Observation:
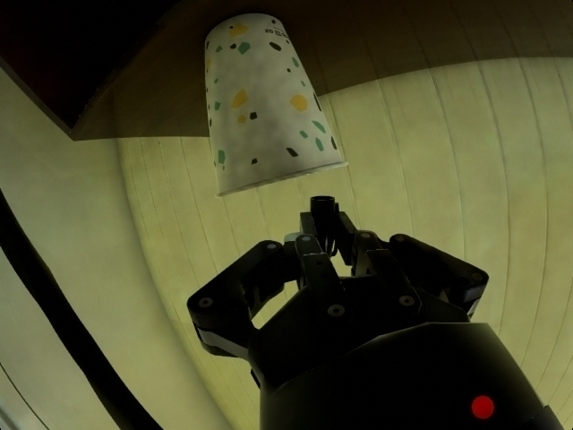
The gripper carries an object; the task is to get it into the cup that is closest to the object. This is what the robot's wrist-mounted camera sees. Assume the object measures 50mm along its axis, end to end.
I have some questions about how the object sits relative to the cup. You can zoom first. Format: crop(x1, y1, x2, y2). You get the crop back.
crop(160, 20, 470, 330)
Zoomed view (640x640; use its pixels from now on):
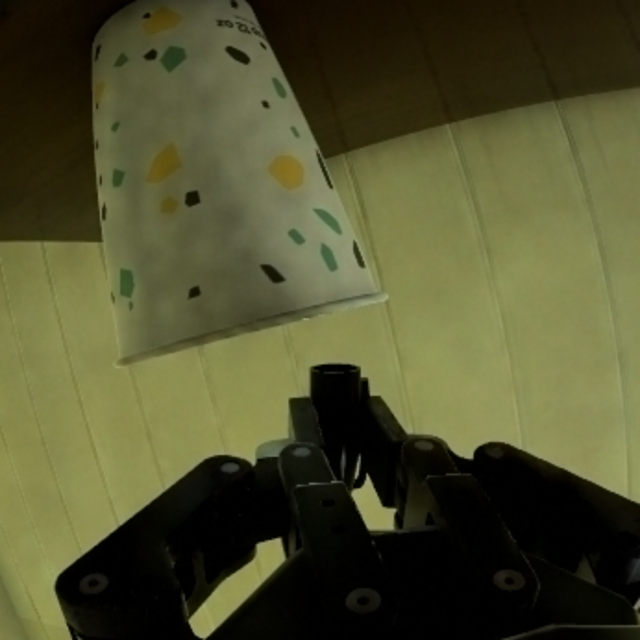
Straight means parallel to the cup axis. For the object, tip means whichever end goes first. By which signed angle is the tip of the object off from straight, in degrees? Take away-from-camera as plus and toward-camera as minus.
-6°
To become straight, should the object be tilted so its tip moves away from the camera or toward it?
It should be tilted so its tip moves away from the camera.
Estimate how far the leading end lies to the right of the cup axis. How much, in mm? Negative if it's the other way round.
24.4
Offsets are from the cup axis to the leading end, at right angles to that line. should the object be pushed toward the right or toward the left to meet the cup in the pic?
toward the left
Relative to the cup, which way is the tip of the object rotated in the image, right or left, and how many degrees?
Right, 12 degrees
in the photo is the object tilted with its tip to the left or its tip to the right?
right
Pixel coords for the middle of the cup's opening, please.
(249, 331)
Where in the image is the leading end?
(335, 367)
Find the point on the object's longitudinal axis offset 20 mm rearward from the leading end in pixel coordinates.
(335, 426)
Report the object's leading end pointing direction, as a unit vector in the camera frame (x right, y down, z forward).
[-0.04, -0.97, -0.25]
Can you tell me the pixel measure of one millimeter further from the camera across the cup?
0.2
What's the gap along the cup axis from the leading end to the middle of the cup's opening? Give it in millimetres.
18.0 mm
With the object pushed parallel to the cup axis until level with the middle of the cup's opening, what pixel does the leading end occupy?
(322, 314)
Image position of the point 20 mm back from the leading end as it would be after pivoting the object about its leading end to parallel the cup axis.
(348, 425)
